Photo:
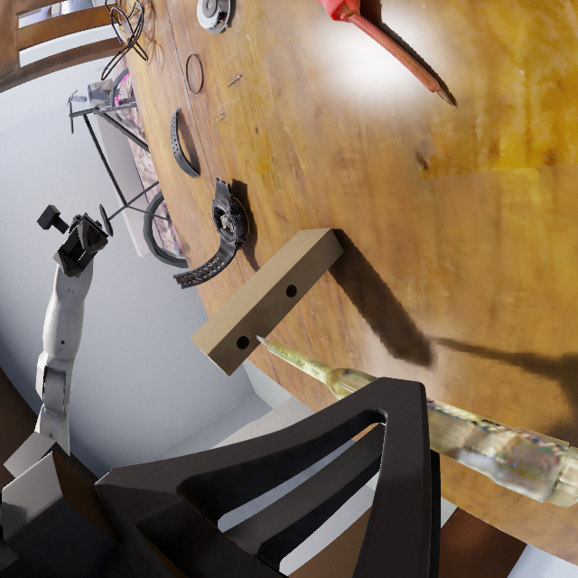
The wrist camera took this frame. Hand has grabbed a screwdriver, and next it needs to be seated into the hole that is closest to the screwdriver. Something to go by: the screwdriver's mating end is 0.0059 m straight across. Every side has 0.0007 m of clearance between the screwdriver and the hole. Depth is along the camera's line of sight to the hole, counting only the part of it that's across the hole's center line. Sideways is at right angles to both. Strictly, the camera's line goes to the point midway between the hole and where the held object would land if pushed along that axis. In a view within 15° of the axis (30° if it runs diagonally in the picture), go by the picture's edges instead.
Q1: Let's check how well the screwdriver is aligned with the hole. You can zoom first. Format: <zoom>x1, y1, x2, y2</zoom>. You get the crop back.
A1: <zoom>210, 290, 310, 390</zoom>
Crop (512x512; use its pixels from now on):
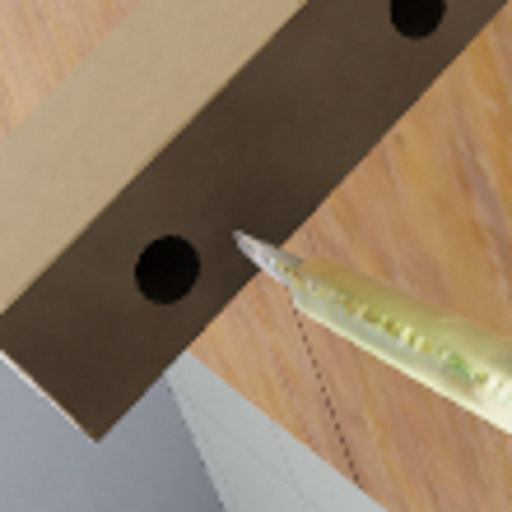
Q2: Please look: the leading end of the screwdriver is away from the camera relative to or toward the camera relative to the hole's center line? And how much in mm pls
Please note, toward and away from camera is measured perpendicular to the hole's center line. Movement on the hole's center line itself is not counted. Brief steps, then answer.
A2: Leading end at [240, 242], hole at [167, 270]
Gap along the axis ≈ 3.2 mm
Pushed straight in, it lands at [225, 235]
Its miss has a component of 33.6 px away from the camera
Scale that way ≈ 8.56 px/mm
Offset = 33.6 / 8.56 = 3.9 mm
Answer: 3.9 mm away
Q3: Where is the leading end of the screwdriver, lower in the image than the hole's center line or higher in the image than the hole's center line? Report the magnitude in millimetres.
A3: 5.9 mm higher
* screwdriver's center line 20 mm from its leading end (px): [344, 298]
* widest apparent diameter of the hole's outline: 71 px
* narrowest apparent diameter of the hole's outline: 62 px
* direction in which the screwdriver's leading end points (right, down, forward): [-0.55, -0.11, 0.83]
